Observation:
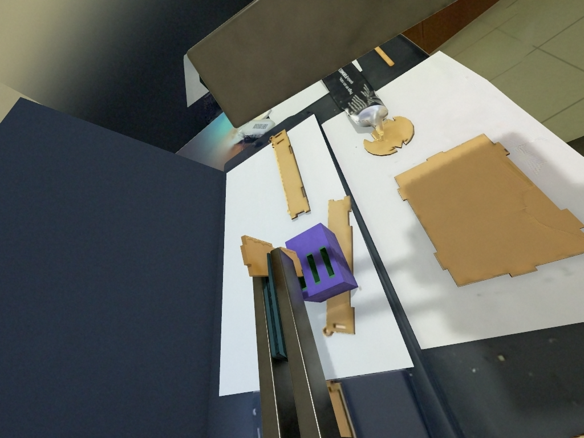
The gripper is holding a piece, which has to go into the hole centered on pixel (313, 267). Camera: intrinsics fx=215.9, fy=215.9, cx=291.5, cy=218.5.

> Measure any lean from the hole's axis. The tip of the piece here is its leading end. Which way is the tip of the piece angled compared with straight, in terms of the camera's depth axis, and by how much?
Away from the camera, 13°
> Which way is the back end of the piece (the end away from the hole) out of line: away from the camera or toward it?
Toward it
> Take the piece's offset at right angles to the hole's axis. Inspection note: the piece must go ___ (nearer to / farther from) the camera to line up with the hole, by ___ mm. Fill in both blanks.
Nearer to, 12 mm
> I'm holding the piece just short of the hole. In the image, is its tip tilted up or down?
Up
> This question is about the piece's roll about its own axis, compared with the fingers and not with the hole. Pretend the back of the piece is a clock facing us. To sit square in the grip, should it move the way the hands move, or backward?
It should move backward, 4°.
